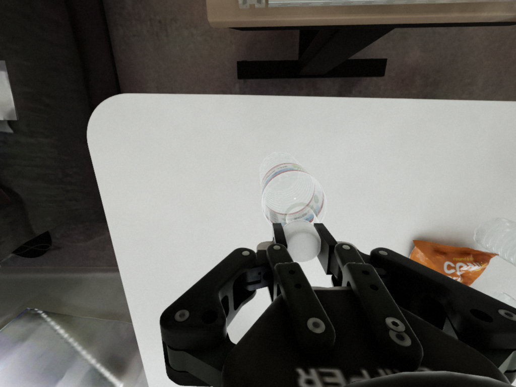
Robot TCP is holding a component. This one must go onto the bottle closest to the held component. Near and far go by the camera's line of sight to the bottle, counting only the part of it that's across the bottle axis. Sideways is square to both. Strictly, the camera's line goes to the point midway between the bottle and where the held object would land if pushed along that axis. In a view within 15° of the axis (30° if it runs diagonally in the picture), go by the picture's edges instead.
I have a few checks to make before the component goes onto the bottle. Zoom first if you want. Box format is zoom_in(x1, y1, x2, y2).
zoom_in(250, 180, 350, 280)
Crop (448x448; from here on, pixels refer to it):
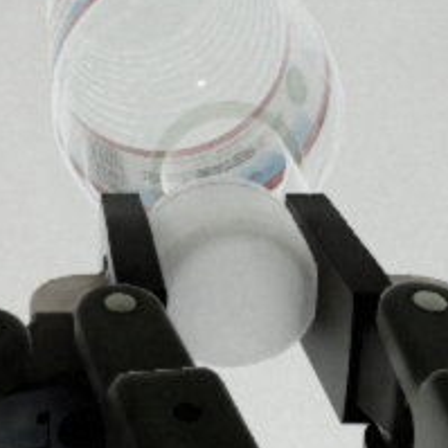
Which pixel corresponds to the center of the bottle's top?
(226, 176)
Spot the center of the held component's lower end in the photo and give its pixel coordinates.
(215, 251)
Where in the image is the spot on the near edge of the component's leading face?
(187, 181)
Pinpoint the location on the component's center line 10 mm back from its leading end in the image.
(226, 281)
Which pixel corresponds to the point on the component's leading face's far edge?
(243, 318)
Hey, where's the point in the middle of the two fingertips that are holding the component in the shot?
(207, 240)
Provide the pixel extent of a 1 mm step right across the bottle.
5.3
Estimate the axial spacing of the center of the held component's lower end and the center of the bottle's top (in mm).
18.6
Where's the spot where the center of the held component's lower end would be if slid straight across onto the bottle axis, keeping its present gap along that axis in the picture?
(248, 225)
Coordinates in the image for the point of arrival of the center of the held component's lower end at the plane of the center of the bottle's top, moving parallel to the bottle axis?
(197, 200)
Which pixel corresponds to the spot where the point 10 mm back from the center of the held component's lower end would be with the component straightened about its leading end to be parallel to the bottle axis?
(227, 284)
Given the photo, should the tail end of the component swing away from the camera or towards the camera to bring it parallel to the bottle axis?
away
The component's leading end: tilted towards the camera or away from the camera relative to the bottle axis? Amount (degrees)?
2.7° away
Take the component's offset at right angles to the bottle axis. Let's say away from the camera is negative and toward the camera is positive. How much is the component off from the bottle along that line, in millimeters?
-2.6 mm
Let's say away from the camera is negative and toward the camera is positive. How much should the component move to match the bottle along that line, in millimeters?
+2.6 mm
